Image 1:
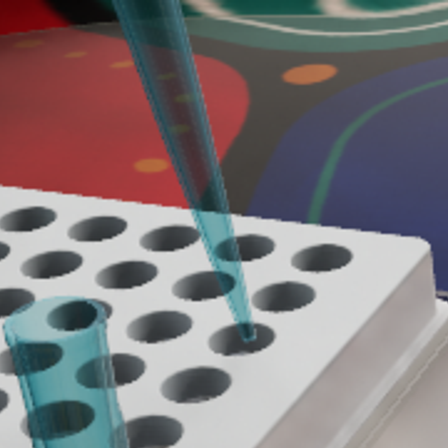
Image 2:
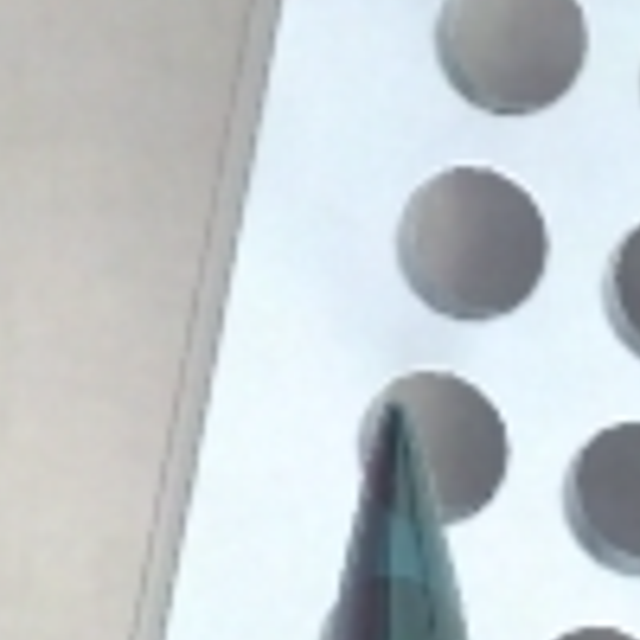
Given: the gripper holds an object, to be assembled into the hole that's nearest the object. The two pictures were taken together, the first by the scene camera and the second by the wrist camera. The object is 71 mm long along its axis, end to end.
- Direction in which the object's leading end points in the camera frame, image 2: [0.06, -0.16, 0.99]
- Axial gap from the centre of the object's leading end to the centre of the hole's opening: 0.9 mm
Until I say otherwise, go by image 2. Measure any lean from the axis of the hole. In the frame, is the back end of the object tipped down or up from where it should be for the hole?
down
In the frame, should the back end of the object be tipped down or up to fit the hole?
up
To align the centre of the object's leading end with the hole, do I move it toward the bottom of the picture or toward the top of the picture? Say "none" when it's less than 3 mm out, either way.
none
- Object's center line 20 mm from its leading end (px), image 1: (196, 166)
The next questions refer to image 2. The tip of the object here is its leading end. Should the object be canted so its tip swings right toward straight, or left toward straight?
Right
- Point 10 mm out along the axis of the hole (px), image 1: (229, 258)
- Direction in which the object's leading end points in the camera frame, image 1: [0.22, 0.90, 0.37]
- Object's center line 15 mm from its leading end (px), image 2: (398, 517)
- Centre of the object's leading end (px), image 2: (396, 414)
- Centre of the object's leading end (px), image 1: (249, 339)
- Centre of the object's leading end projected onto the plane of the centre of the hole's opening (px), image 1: (250, 346)
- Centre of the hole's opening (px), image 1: (241, 338)
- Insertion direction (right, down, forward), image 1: [0.04, 0.84, 0.54]
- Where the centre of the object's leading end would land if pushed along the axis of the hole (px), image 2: (400, 411)
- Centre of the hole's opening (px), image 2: (432, 447)
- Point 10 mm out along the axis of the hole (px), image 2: (390, 484)
